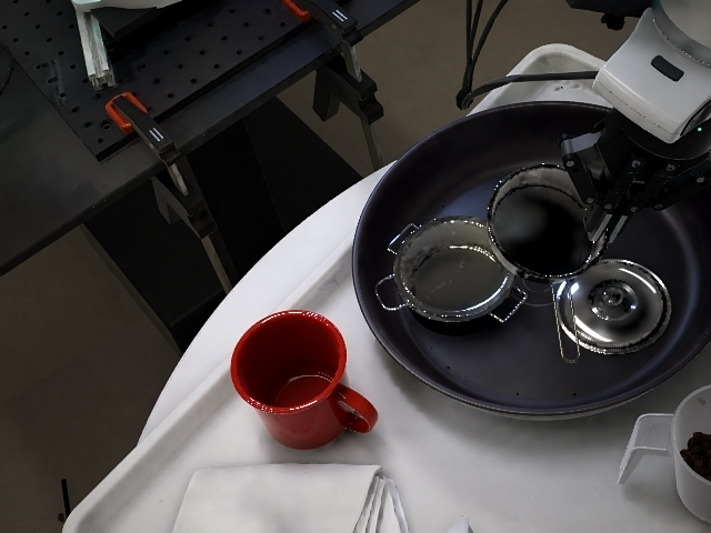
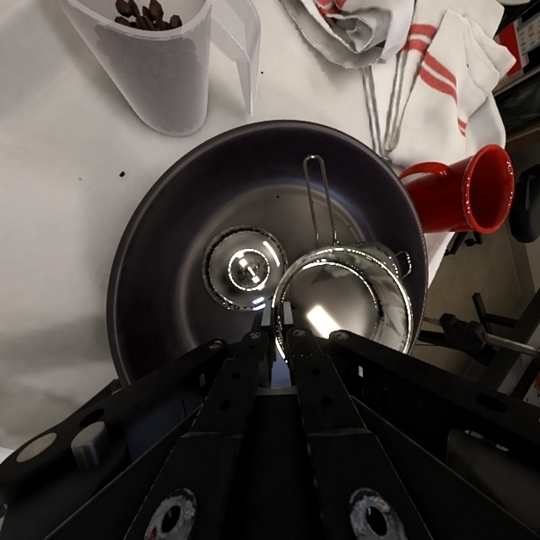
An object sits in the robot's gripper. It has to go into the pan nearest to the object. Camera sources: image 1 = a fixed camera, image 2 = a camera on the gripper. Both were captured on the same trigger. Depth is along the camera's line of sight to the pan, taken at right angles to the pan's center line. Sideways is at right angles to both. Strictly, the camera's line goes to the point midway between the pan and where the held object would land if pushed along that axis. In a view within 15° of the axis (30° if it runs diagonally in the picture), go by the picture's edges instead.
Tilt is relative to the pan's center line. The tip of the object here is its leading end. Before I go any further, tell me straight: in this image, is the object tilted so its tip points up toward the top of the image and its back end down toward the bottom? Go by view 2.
No
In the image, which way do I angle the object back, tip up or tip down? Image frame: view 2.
Tip up
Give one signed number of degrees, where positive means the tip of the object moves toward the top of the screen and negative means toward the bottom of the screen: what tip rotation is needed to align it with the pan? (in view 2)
4
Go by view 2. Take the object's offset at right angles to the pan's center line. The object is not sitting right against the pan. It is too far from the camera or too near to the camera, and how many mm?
Too near to the camera, by 3.0 mm.
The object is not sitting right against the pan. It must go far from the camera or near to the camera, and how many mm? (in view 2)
Far from the camera, by 3.0 mm.
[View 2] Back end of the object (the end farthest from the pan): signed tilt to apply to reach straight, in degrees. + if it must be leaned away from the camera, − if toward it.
19°
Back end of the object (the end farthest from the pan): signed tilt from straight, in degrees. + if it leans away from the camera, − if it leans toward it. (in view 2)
-19°
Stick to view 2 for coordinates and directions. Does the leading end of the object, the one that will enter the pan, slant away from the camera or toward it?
away
